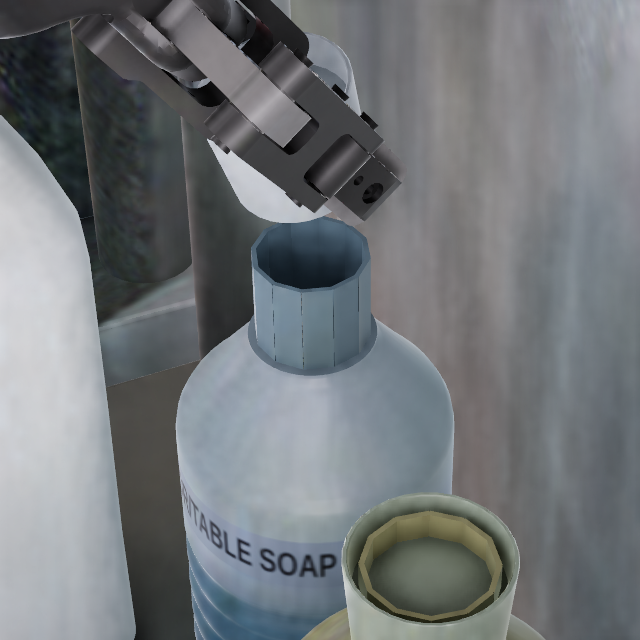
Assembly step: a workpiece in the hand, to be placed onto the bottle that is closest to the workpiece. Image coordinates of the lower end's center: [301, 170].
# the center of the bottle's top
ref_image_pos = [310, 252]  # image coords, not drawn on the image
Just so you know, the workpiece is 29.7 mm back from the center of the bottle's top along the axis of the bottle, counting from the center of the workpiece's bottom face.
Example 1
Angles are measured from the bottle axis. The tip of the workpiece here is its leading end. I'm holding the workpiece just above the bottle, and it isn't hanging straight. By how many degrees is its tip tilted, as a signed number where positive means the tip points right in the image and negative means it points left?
12.4°
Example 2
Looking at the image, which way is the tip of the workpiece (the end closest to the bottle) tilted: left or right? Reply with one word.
right
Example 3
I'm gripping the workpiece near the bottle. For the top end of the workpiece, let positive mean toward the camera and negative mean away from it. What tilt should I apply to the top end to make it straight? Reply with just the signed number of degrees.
-9.6
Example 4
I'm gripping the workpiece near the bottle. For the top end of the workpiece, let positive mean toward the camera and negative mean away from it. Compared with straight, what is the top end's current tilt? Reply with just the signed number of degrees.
9.6
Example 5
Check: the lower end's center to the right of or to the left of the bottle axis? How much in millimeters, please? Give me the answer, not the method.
left, 1.8 mm
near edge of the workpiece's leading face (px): [305, 223]
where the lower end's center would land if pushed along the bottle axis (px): [304, 254]
